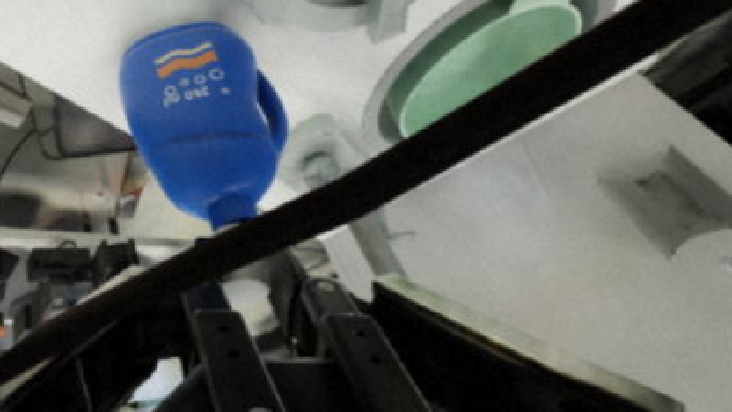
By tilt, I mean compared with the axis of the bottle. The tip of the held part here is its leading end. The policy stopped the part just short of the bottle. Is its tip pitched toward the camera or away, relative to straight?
Its tip is pitched away from the camera.
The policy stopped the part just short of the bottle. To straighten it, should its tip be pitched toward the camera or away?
Its tip should be pitched toward the camera.
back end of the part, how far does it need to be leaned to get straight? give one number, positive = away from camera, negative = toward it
+11°
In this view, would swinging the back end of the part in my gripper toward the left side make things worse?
Yes
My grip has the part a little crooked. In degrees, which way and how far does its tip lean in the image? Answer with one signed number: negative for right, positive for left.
-11°
